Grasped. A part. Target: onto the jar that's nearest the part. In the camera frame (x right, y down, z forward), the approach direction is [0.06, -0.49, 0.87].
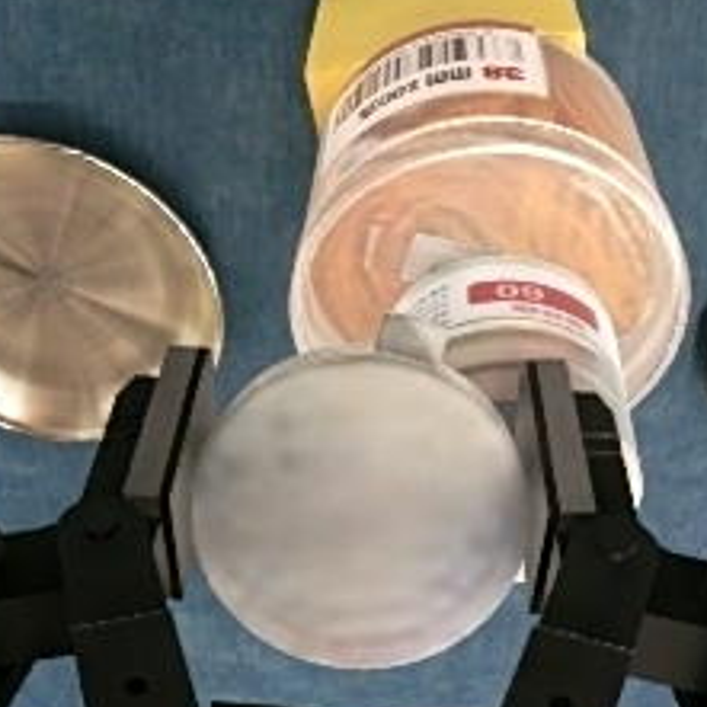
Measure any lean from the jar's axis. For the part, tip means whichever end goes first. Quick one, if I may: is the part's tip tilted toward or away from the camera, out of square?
Away
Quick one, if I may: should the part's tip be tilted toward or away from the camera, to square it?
Toward
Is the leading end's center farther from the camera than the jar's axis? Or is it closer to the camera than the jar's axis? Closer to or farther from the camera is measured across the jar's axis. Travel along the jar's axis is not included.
closer
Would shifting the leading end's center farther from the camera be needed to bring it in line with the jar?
yes
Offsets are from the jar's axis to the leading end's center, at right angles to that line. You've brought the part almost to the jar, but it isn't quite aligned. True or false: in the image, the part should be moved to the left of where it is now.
False
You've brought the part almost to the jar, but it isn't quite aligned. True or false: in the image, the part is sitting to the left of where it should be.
True
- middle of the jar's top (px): (507, 500)
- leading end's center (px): (361, 499)
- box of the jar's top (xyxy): [371, 400, 642, 583]
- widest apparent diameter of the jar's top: 271 px
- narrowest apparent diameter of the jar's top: 181 px
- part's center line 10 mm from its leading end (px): (359, 522)
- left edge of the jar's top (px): (370, 500)
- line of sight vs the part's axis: 20 degrees
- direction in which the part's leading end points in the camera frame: [0.03, -0.04, 1.00]
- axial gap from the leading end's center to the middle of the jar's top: 0.0140 m
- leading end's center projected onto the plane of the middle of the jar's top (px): (366, 439)
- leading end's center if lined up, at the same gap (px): (511, 560)
